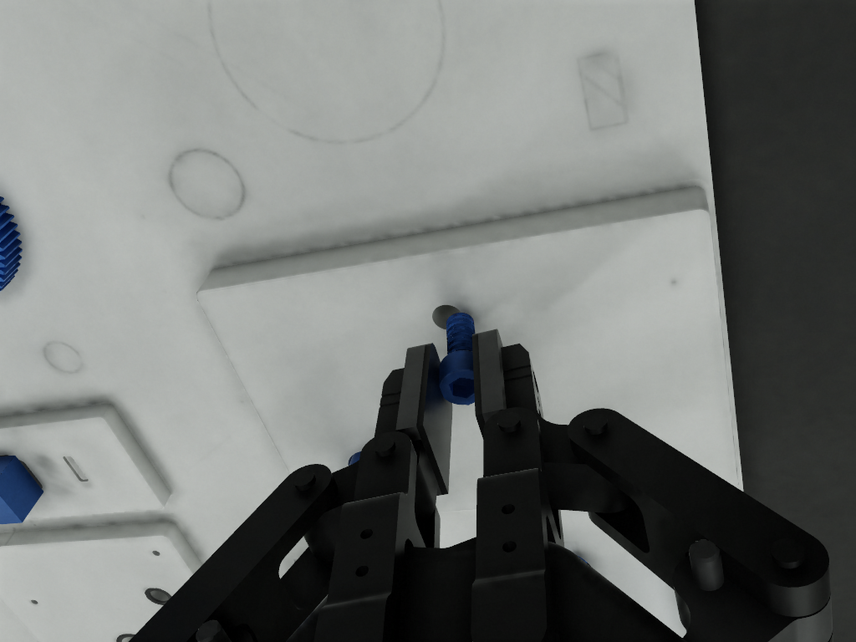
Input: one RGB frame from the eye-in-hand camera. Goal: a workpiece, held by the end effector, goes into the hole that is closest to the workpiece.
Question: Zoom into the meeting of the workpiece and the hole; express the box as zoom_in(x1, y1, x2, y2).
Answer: zoom_in(400, 270, 530, 400)
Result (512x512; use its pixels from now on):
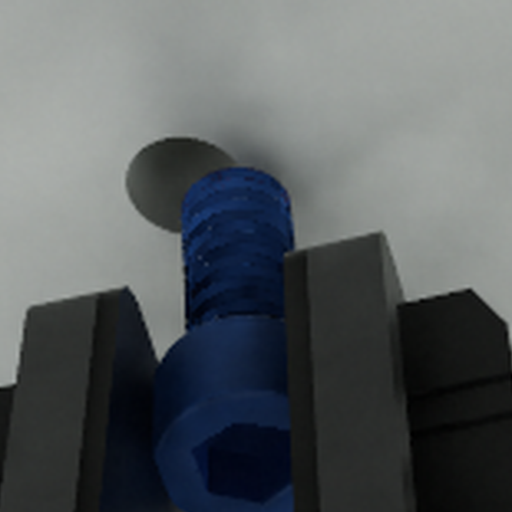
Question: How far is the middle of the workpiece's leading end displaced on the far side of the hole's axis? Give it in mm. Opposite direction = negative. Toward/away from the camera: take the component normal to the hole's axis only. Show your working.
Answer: Leading end at (235, 206), hole at (185, 187)
Gap along the axis ≈ 2.1 mm
Pushed straight in, it lands at (239, 189)
Its miss has a component of 9.6 px to the near side
Scale that way ≈ 10.65 px/mm
Offset = 9.6 / 10.65 = 0.9 mm
Answer: -0.9
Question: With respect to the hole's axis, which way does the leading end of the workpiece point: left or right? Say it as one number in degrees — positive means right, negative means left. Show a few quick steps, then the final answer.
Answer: Leading end at (235, 206)
20 mm back along its center line: (245, 382)
If it were straight, that would be at (198, 379)
The difference has a component of 47.0 px right
At about 14.56 px/mm, that's 47.0 / 14.56 = 3.2 mm
Its back end leans asin(3.2 / 20) = 9° that way, so its leading end points left
Answer: -9
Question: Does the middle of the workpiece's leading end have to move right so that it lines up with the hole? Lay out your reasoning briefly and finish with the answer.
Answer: Leading end at (235, 206), hole at (185, 187)
Gap along the axis ≈ 2.1 mm
Pushed straight in, it lands at (239, 189)
Its miss has a component of 52.3 px right
Scale that way ≈ 13.48 px/mm
Offset = 52.3 / 13.48 = 3.9 mm
Answer: No
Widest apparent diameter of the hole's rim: 120 px
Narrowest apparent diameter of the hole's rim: 94 px
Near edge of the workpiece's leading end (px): (245, 162)
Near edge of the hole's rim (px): (196, 140)
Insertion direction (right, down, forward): [0.16, -0.60, 0.79]
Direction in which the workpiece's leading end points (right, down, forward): [-0.01, -0.61, 0.80]
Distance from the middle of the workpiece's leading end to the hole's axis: 4.0 mm
